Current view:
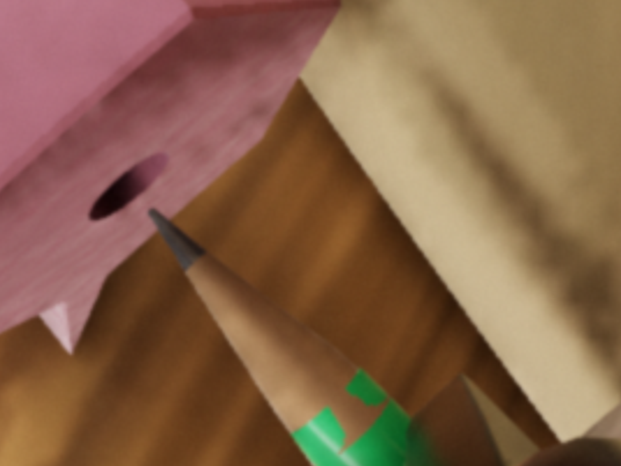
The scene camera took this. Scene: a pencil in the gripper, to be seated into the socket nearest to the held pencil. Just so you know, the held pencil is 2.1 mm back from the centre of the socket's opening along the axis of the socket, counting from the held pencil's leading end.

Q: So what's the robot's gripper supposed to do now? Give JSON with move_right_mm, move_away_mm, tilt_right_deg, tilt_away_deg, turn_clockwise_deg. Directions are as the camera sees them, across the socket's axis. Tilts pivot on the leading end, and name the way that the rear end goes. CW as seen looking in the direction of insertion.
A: {"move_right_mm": -0.1, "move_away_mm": -1.9, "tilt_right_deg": -2, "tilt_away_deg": -4, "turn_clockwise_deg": 0}
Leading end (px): (149, 209)
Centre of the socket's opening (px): (129, 186)
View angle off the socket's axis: 75°
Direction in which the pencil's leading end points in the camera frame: [-0.68, -0.73, -0.02]
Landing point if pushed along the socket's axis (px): (134, 190)
